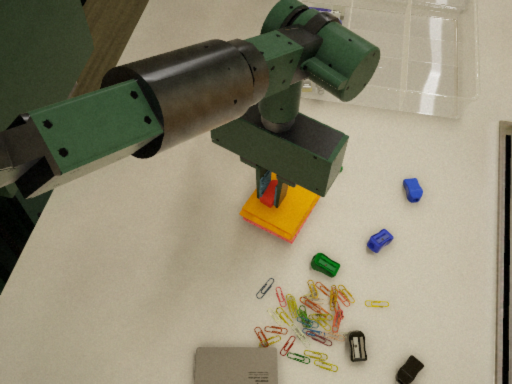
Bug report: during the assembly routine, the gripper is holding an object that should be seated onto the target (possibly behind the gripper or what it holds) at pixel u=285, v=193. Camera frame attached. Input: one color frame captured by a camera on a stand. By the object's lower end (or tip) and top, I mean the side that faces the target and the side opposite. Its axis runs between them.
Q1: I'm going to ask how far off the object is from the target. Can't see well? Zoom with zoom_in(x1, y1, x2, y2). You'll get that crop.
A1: zoom_in(150, 110, 370, 330)
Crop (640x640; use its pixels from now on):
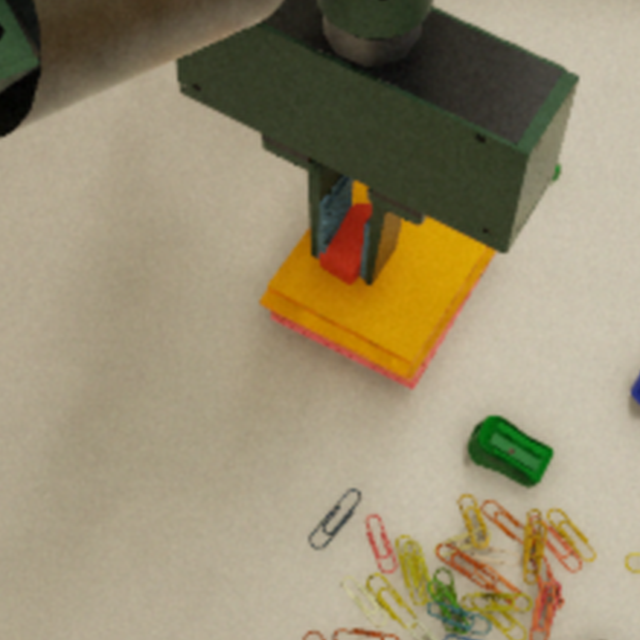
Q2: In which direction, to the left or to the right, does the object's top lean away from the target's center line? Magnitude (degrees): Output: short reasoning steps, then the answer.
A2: Lower end at (356, 249)
10 mm back along its center line: (356, 238)
If it were straight, that would be at (357, 237)
The difference has a component of 0.7 px to the left
At about 2.2 px/mm, that's 0.7 / 2.2 = 0.3 mm
Its top leans asin(0.3 / 10) = 2° that way, so its lower end points to the right
Final answer: 2 degrees left
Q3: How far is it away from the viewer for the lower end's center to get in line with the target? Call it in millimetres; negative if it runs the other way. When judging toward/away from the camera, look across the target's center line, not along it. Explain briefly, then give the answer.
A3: Lower end at (356, 249), target at (394, 242)
Gap along the axis ≈ 3.6 mm
Pushed straight on, it lands at (356, 253)
Its miss has a component of 13.6 px toward the viewer
Scale that way ≈ 1.83 px/mm
Offset = 13.6 / 1.83 = 7.4 mm
Final answer: 7.4
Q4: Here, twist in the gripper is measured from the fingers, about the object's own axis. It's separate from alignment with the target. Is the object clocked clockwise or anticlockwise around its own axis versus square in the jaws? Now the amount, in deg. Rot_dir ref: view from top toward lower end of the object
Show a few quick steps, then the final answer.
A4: Across its lower end, its midline runs from (340, 238) to (374, 260)
Square in the fingers, that would run from (338, 240) to (375, 258)
So it's rolled about 6° clockwise
Final answer: 6 degrees clockwise
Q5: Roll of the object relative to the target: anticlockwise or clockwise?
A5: clockwise
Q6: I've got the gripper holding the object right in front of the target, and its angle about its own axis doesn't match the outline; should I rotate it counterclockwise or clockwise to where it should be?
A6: Rotate it 6° counterclockwise.
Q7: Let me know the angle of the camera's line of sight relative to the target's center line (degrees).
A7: 32
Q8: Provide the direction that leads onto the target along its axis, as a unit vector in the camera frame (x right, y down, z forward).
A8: [0.00, 0.53, 0.85]
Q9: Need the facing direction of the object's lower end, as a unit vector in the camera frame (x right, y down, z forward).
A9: [0.04, 0.48, 0.88]
